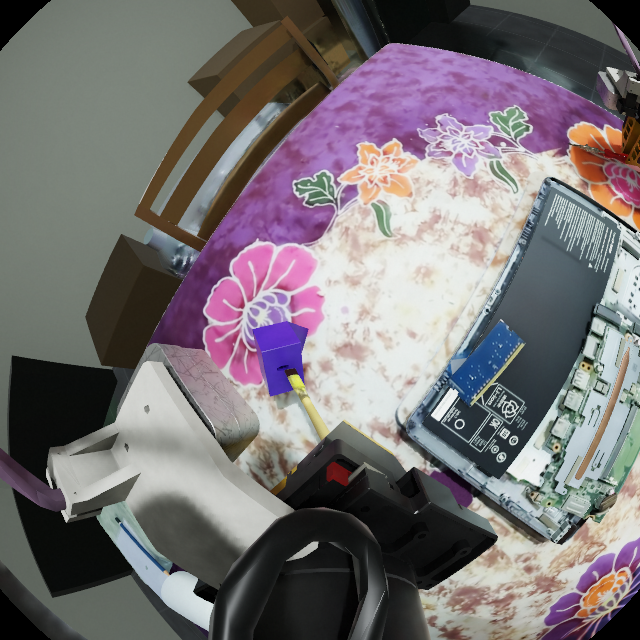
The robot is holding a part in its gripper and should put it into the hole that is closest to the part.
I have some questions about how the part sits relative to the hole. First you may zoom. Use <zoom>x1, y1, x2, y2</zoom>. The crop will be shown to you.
<zoom>250, 330, 350, 430</zoom>
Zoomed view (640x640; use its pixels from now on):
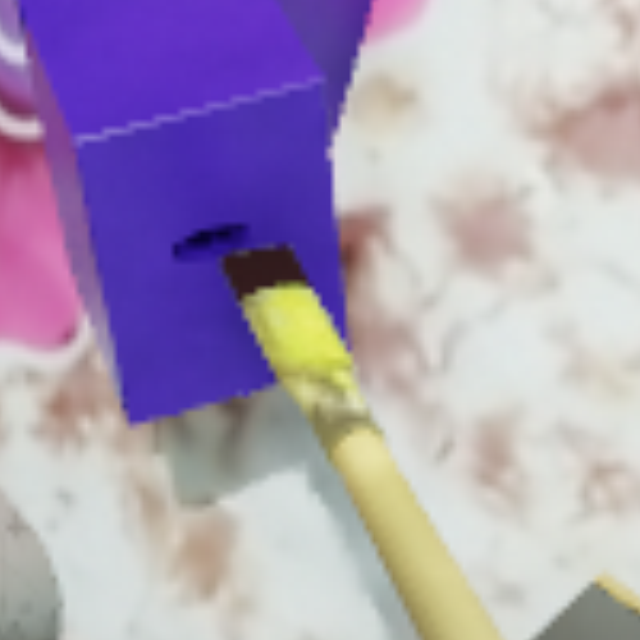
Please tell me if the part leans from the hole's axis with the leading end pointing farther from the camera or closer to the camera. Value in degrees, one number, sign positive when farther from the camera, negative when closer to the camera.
1
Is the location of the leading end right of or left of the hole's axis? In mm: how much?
4.4 mm right
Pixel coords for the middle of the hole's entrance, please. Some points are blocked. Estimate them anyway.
(211, 243)
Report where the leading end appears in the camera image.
(254, 254)
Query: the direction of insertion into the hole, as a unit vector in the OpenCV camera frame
[-0.38, -0.44, 0.81]
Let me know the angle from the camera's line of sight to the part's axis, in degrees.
39
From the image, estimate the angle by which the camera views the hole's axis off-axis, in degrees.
39
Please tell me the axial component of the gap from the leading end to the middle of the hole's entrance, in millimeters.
4.2
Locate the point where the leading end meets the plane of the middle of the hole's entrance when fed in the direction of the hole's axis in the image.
(244, 236)
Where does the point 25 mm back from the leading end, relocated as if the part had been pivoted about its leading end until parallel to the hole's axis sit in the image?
(315, 371)
